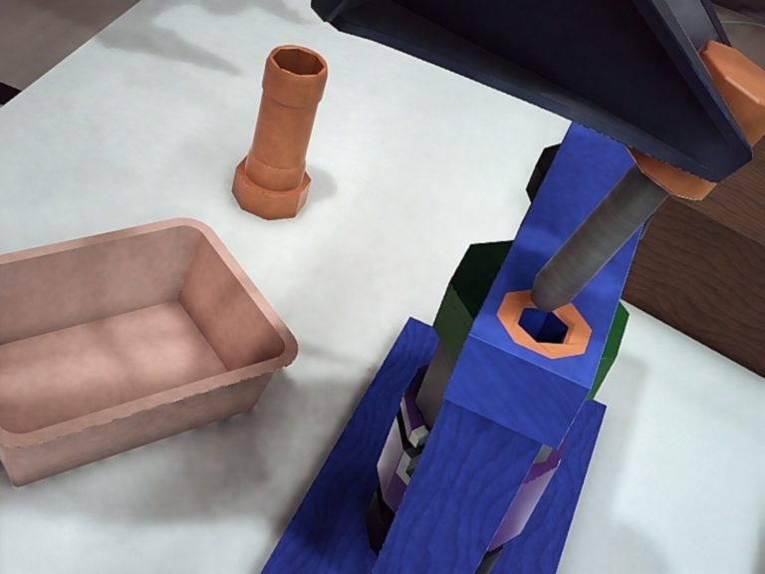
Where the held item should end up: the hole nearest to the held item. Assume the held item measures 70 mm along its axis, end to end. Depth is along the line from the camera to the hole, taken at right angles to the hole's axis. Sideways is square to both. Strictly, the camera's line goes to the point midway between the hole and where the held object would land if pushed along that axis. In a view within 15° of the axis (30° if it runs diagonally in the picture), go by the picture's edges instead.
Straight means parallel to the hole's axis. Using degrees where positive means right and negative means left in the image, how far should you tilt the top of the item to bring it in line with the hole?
-15°

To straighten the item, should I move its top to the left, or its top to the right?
Top to the left

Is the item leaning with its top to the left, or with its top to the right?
Top to the right

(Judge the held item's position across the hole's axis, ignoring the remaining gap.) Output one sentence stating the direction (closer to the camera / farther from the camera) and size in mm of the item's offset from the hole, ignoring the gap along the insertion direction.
The item is 1.6 mm farther from the camera.

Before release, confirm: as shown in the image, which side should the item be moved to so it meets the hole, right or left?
Right

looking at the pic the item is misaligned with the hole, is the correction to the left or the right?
to the right

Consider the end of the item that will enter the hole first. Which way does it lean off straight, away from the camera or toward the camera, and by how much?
Toward the camera, 7°

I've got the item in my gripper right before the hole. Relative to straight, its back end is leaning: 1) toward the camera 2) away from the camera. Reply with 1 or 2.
2

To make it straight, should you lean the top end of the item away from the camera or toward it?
toward
